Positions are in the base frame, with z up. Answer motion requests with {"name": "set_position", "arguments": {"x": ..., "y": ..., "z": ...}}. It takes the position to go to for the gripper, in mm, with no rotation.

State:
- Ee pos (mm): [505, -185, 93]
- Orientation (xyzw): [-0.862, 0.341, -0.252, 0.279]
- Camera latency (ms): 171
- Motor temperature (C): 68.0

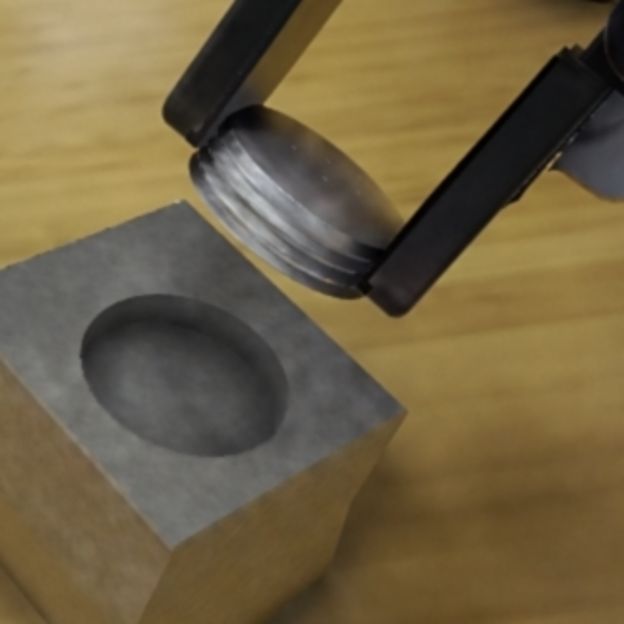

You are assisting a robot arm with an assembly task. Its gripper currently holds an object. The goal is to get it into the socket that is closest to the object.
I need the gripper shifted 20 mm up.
{"name": "set_position", "arguments": {"x": 505, "y": -185, "z": 113}}
